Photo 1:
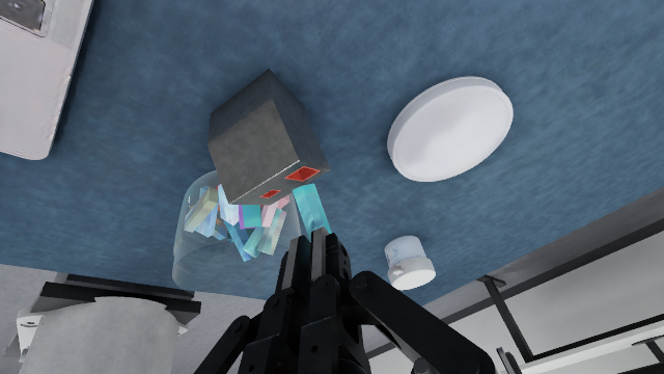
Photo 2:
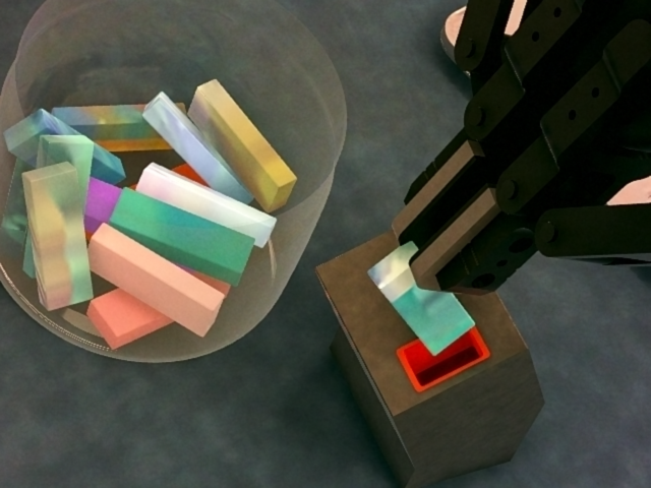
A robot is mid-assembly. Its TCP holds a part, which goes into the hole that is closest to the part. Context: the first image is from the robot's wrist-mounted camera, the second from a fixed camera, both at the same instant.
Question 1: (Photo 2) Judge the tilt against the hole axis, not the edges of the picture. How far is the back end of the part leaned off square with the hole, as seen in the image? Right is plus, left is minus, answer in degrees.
-9.6°

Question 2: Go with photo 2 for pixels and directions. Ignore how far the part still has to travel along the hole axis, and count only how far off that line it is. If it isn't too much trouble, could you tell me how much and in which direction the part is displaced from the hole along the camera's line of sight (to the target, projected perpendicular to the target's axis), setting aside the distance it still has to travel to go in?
1.9 mm away from the camera

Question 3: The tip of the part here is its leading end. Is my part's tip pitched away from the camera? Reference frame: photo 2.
No.

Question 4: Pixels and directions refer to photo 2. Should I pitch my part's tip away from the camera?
Yes.

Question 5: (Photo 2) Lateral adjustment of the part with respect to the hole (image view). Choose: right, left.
Left

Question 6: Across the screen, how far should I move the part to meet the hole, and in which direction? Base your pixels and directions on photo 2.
3.5 mm to the left

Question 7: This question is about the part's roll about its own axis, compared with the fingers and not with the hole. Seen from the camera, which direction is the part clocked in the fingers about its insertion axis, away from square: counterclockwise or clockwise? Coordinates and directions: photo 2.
counterclockwise

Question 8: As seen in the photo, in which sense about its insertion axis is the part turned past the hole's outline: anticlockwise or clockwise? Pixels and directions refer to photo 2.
anticlockwise

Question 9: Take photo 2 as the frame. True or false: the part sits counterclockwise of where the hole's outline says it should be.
True.

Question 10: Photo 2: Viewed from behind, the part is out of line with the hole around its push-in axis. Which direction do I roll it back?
Clockwise
